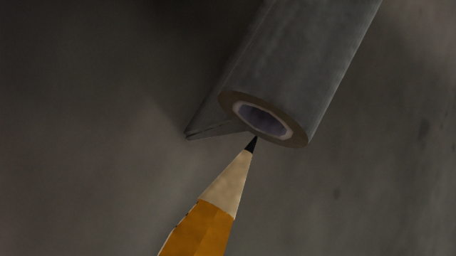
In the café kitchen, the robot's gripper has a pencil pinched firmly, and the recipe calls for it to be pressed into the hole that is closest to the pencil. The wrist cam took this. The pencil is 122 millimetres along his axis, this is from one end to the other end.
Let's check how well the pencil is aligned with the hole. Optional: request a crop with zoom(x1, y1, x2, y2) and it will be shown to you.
zoom(100, 16, 340, 256)
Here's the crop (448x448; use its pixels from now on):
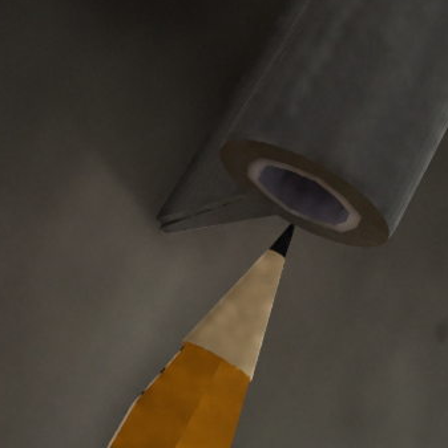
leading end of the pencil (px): x=292, y=225
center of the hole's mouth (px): x=302, y=195
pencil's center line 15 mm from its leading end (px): x=186, y=414
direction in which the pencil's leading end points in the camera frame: [0.48, -0.83, 0.29]
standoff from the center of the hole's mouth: 1.0 mm
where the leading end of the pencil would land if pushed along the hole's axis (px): x=299, y=213
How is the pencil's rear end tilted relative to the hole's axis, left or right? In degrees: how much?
0°
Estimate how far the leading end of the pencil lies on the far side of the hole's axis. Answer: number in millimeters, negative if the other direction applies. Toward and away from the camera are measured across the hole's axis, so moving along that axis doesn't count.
3.6
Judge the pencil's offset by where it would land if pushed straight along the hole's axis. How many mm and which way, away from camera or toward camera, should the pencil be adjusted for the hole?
3.6 mm toward the camera.
